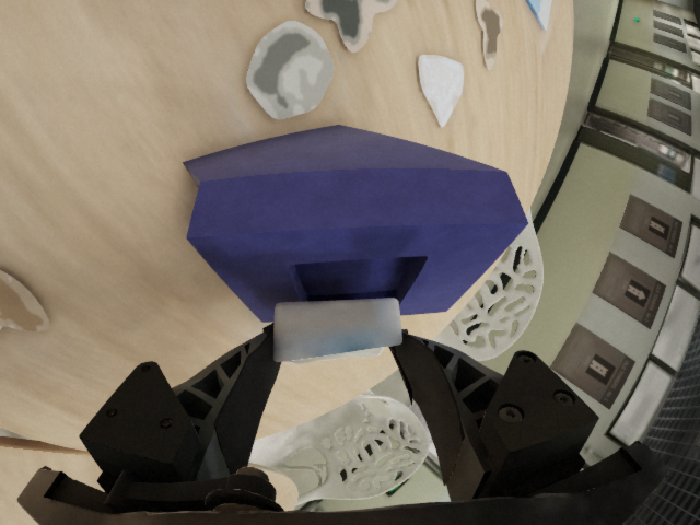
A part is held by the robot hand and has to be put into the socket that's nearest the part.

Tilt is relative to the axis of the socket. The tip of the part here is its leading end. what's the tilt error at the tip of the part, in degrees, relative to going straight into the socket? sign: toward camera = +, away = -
+4°
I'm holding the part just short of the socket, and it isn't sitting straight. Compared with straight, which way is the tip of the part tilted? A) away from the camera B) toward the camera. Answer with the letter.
B
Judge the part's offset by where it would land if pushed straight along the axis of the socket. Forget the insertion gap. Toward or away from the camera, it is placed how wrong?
Too far away from the camera
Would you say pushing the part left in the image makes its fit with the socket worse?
Yes
